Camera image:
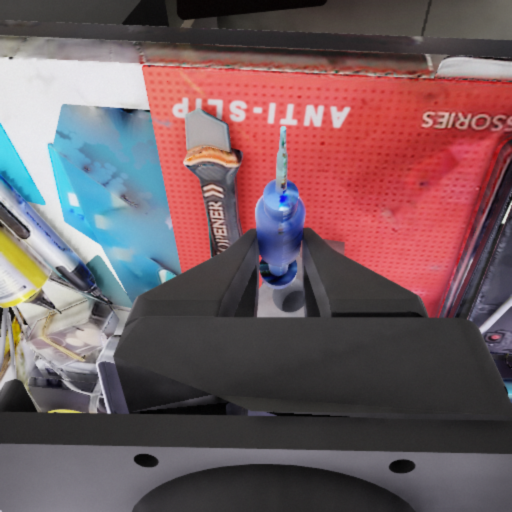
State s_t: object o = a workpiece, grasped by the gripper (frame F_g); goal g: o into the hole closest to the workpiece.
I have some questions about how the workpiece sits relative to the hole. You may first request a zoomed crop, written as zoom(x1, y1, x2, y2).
zoom(200, 200, 340, 340)
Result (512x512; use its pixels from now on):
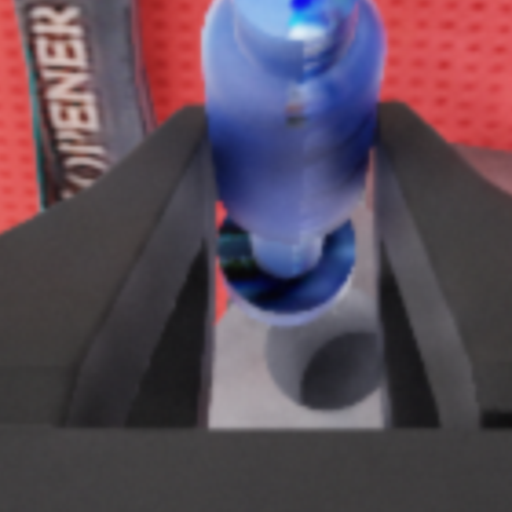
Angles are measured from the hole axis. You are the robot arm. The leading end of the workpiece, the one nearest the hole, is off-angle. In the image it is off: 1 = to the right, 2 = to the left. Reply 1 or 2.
2
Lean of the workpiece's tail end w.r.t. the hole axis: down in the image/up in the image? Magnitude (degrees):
down, 3.2 degrees
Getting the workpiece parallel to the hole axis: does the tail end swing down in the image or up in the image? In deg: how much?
up, 3.2 degrees
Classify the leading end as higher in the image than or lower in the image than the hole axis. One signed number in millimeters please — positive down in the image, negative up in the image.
-5.7
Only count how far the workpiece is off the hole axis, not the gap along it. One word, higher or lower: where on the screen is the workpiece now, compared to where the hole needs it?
higher
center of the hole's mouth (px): (329, 346)
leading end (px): (285, 263)
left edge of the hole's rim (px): (264, 351)
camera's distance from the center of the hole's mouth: 22.8 cm
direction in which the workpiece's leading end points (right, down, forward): [0.04, 0.30, 0.95]
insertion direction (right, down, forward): [0.26, 0.34, 0.91]
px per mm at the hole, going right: 7.5
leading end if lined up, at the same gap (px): (300, 306)
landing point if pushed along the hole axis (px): (315, 306)
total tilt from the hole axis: 13.1 degrees
